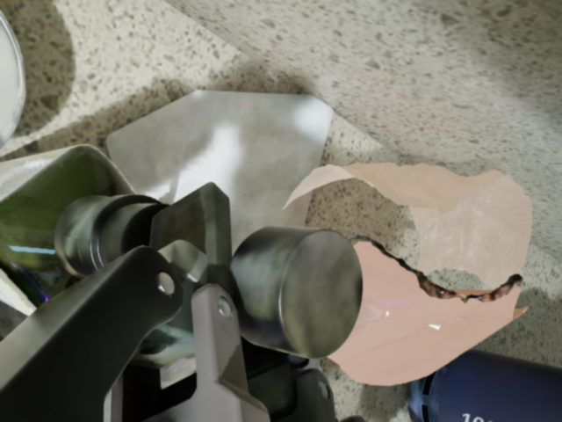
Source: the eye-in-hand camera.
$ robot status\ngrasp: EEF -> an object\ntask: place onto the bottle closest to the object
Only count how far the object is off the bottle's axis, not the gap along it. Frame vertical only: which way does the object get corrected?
Toward the top
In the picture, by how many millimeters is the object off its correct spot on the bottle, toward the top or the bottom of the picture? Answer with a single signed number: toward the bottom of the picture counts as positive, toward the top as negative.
+6 mm
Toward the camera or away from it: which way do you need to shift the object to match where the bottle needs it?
Toward
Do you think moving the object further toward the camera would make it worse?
No
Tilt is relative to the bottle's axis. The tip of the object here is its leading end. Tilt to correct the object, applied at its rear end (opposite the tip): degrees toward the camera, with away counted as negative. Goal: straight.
11°
